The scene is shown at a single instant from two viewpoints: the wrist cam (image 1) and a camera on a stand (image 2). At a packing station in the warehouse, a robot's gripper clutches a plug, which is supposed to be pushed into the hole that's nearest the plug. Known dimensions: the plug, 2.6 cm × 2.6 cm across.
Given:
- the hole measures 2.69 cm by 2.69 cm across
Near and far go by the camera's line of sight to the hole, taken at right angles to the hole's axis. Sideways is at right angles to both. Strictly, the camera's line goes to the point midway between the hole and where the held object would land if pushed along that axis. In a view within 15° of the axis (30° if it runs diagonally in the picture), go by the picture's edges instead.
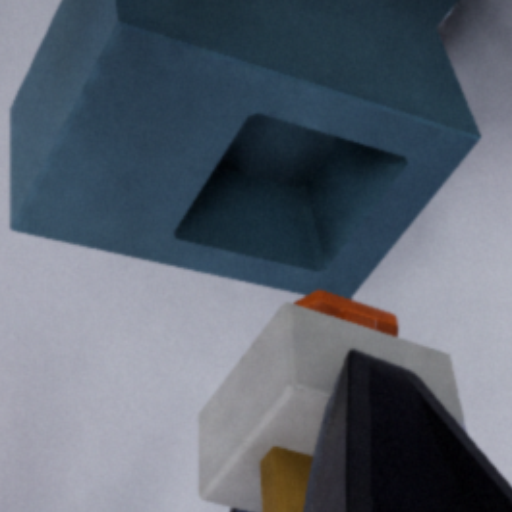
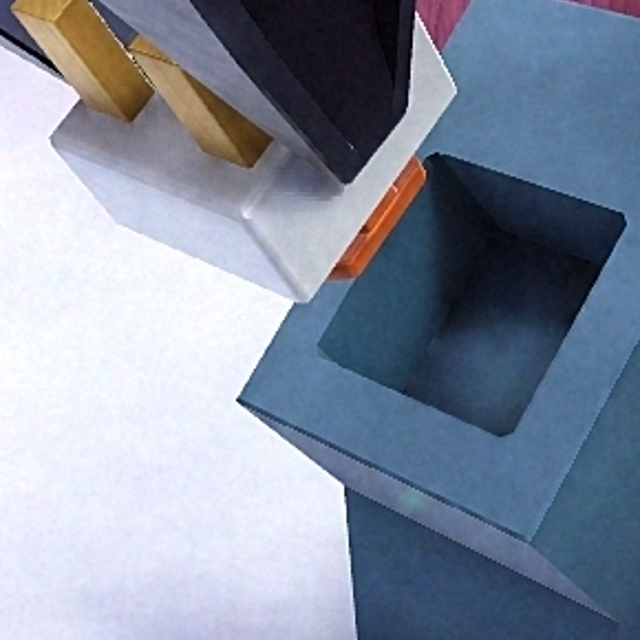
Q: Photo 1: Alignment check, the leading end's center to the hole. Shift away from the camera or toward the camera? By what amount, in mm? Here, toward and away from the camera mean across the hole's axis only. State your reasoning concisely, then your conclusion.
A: Photo 1: leading end at [319, 346], hole at [290, 198]
Photo 2: leading end at [311, 198], hole at [467, 286]
Let g be the gap along the axis, d the offset away from photo 1's camera, and s the offset to the right in photo 1
s ≈ -0.7 mm
In photo 1 it looks 21.3 mm out along the axis: 0.73 g + 0.69 d = 21.3
In photo 2 it looks -5.5 mm across the axis (right is positive): -0.86 d - 0.5 s = -5.5
Solving: g = 22.7 mm, d = 6.8 mm
So: toward, 6.8 mm
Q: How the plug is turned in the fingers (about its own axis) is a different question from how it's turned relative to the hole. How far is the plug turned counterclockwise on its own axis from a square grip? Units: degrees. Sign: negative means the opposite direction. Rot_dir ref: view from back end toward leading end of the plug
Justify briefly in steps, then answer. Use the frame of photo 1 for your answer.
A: Across its leading end, its midline runs from [268, 331] to [367, 361]
Square in the fingers, that would run from [268, 332] to [368, 361]
So it's rolled about 1° clockwise
So: -1
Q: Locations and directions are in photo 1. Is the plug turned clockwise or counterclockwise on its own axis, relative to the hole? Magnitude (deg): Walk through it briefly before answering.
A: Across its leading end, its midline runs from [268, 331] to [367, 361]
Matched to the hole, that would run from [268, 331] to [368, 361]
So it's rolled about 0°
So: 0°
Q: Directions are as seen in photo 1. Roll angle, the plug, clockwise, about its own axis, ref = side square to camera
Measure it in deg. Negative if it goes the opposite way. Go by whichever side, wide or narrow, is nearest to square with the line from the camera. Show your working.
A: Across its leading end, its midline runs from [268, 331] to [367, 361]
Square to the camera, that would run from [262, 352] to [376, 340]
So it's rolled about 33° clockwise
So: 33
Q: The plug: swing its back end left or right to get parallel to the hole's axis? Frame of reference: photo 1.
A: right
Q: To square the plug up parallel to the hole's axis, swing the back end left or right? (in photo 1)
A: right
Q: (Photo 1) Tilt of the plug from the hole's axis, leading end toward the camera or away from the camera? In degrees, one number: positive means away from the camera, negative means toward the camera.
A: 5
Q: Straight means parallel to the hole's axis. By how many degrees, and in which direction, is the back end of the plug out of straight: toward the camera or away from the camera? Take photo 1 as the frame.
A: 5°, toward the camera
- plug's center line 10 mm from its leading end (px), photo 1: [325, 403]
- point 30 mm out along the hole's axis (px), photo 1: [327, 359]
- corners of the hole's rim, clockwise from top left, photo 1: [251, 111], [411, 158], [323, 273], [170, 237]
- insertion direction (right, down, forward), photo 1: [-0.18, -0.71, 0.68]
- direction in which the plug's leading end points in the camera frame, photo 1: [-0.08, -0.67, 0.74]
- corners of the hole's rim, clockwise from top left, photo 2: [430, 149], [631, 215], [508, 441], [311, 353]
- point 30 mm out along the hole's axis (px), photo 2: [341, 147]
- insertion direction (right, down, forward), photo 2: [0.45, 0.46, 0.76]
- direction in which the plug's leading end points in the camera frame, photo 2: [0.38, 0.56, 0.74]
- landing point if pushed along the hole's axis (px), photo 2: [409, 298]
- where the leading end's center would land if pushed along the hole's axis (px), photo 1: [292, 228]
